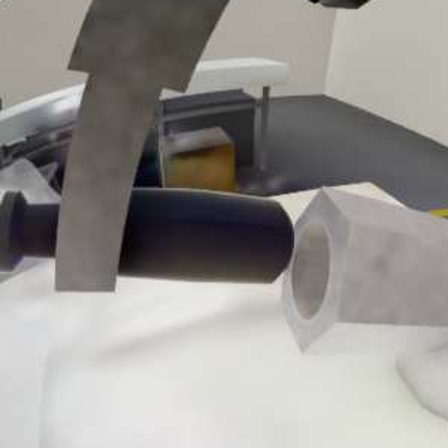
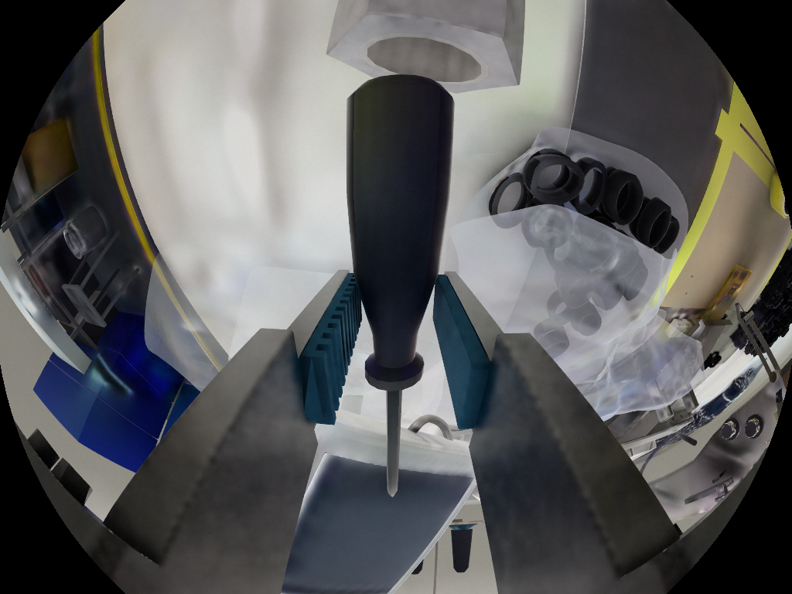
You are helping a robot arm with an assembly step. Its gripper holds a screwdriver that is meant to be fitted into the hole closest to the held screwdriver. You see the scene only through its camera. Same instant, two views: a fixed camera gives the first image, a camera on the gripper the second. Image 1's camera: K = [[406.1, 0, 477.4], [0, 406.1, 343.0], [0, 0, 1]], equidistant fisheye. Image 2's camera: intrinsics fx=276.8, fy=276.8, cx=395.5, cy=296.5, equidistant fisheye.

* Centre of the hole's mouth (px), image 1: (308, 269)
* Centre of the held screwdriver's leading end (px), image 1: (280, 243)
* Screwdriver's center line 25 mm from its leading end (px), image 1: (209, 238)
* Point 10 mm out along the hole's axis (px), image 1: (282, 267)
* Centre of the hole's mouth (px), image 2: (425, 62)
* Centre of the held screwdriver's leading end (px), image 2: (403, 85)
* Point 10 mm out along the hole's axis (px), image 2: (420, 91)
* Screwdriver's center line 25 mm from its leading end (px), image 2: (401, 173)
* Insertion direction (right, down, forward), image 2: [0.13, -0.90, -0.42]
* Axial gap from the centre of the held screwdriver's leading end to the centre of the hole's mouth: 11 mm
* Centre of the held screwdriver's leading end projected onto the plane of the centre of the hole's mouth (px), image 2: (408, 51)
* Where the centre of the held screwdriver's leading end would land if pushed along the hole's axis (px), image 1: (310, 247)
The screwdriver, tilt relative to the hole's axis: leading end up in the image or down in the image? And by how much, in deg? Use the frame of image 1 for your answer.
2.4° up
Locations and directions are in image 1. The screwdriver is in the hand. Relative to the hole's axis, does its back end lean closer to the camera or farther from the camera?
Closer
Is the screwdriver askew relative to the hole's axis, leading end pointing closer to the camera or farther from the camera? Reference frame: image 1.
Farther
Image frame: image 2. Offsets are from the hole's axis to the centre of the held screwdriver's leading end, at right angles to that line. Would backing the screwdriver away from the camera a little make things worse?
No
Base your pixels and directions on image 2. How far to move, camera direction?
6 mm away from the camera.
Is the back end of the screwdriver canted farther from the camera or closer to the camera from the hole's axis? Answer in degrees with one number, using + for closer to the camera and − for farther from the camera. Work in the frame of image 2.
0.7
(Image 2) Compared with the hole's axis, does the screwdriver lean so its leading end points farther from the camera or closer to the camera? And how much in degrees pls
0.7° farther
